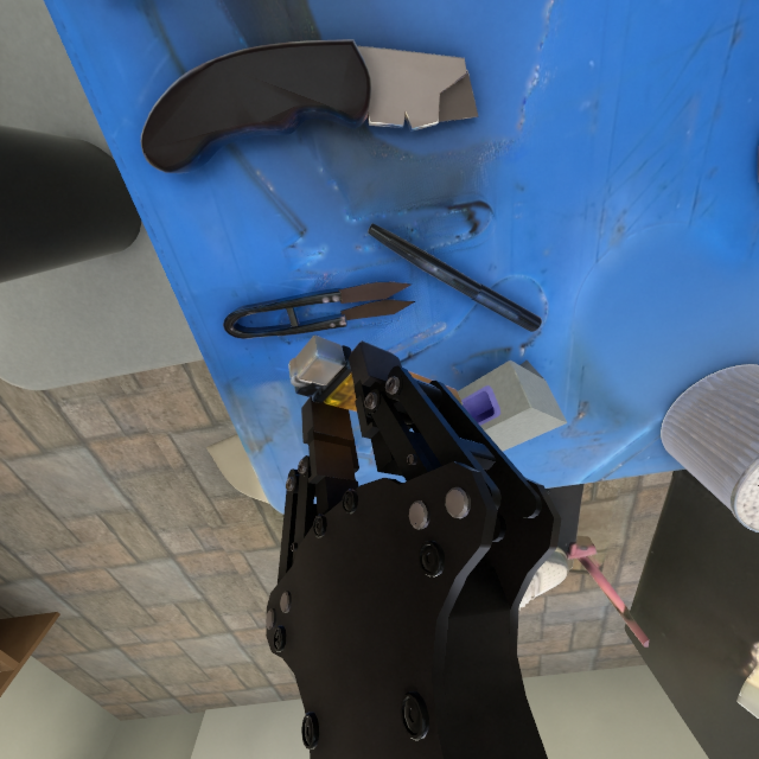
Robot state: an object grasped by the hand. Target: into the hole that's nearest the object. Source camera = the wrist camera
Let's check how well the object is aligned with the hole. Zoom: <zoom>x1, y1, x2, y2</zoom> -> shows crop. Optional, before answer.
<zoom>300, 270, 630, 600</zoom>
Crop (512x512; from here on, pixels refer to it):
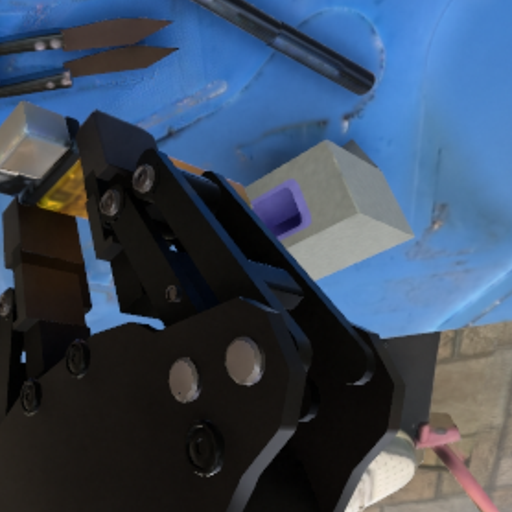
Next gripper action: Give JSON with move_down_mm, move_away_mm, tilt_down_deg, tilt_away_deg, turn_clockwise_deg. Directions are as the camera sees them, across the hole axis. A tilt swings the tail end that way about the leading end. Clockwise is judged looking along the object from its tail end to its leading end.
{"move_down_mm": -2.9, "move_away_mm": 9.2, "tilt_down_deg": 0, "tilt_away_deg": -2, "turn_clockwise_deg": 6}
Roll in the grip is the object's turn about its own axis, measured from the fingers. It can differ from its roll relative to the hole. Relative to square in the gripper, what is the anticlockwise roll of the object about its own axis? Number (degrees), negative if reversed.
-2
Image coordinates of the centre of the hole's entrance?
(263, 221)
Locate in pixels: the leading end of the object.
(223, 216)
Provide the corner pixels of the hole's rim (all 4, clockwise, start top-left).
(228, 219), (288, 184), (304, 223), (239, 255)
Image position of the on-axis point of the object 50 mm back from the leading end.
(103, 179)
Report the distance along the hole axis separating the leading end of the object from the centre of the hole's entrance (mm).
35 mm
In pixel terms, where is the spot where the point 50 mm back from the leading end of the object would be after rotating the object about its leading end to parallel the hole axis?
(106, 180)
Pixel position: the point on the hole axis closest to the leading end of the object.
(204, 201)
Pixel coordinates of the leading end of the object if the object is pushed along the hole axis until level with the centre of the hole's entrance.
(282, 235)
